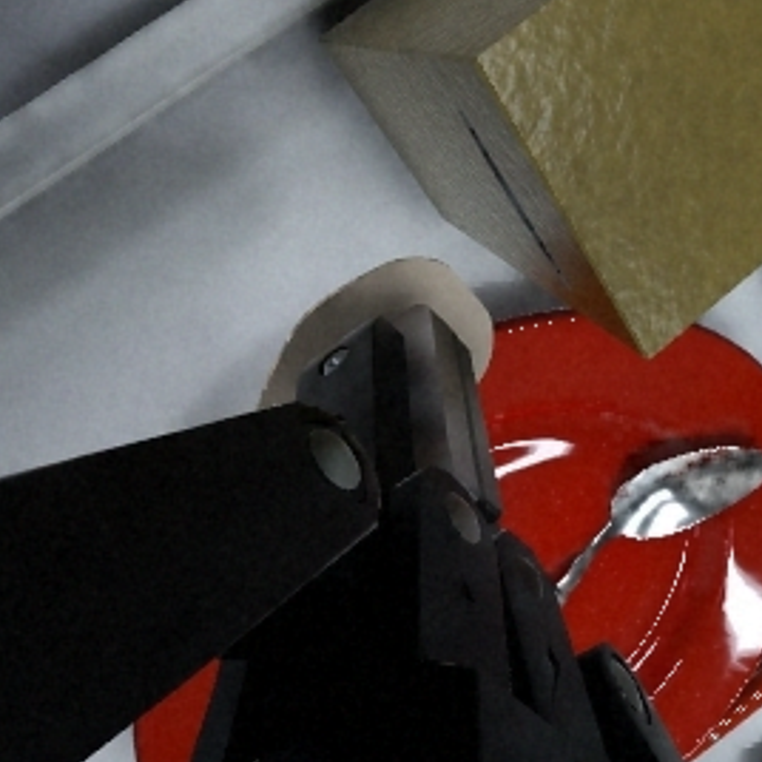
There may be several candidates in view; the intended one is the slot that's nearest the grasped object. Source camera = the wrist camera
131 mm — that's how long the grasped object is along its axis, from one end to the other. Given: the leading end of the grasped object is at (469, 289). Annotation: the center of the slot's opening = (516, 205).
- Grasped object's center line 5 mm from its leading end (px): (446, 310)
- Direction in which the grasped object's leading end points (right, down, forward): [0.72, -0.69, 0.09]
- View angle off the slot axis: 77.2 degrees
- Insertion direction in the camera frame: [0.77, -0.63, 0.09]
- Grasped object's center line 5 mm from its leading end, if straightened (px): (444, 308)
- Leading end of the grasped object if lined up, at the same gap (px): (443, 264)
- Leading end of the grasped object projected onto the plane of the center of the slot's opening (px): (546, 227)
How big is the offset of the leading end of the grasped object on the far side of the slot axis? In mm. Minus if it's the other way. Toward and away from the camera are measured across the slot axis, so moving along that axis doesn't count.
-7.2
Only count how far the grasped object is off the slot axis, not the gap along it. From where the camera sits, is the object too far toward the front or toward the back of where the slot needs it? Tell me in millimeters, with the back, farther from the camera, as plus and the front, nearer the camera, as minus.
-7.2 mm
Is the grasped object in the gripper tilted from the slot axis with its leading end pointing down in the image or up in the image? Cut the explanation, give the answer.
Up
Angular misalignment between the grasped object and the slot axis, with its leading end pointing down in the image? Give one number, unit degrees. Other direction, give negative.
-4.2
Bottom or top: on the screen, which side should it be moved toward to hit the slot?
top
